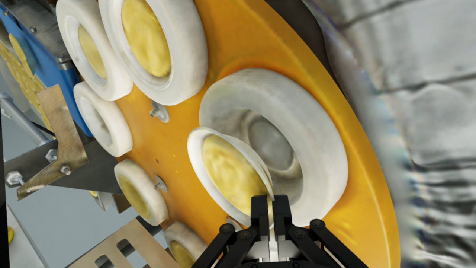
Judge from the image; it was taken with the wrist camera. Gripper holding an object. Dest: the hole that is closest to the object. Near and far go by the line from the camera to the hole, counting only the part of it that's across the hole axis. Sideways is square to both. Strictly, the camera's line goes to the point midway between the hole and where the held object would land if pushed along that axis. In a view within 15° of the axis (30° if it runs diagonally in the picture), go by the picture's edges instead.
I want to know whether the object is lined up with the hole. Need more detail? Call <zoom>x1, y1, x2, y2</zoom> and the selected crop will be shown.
<zoom>140, 40, 340, 240</zoom>
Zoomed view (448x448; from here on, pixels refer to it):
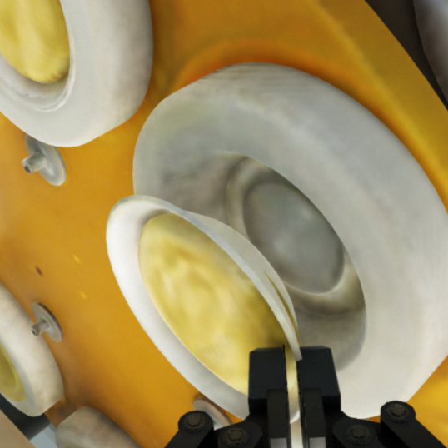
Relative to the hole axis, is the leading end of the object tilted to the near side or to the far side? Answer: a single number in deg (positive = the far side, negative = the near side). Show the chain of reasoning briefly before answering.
If it were straight, the object would be seen about 59° from end-on
It's seen about 62° from end-on
Its back end leans 62 - 59 = 3° to the far side, so its leading end points to the near side
Answer: -3
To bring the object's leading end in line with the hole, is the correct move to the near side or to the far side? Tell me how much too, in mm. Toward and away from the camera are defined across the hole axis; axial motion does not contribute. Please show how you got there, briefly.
Leading end at (232, 286), hole at (258, 267)
Gap along the axis ≈ 4.4 mm
Pushed straight in, it lands at (243, 278)
Its miss has a component of 18.3 px to the far side
Scale that way ≈ 1.94 px/mm
Offset = 18.3 / 1.94 = 9.4 mm
Answer: 9.4 mm to the near side
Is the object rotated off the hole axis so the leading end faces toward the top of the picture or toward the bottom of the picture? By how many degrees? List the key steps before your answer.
Leading end at (232, 286)
10 mm back along its center line: (208, 306)
If it were straight, that would be at (207, 305)
The difference has a component of 1.4 px toward the bottom of the picture
At about 3.66 px/mm, that's 1.4 / 3.66 = 0.4 mm
Its back end leans asin(0.4 / 10) = 2° that way, so its leading end points toward the top of the picture
Answer: 2° up
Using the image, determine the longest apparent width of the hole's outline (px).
259
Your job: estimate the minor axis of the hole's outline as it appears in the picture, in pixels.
143
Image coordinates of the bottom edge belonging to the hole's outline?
(337, 371)
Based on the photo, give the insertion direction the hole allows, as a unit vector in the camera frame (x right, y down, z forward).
[0.69, -0.46, 0.56]
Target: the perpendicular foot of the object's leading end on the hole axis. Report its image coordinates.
(247, 275)
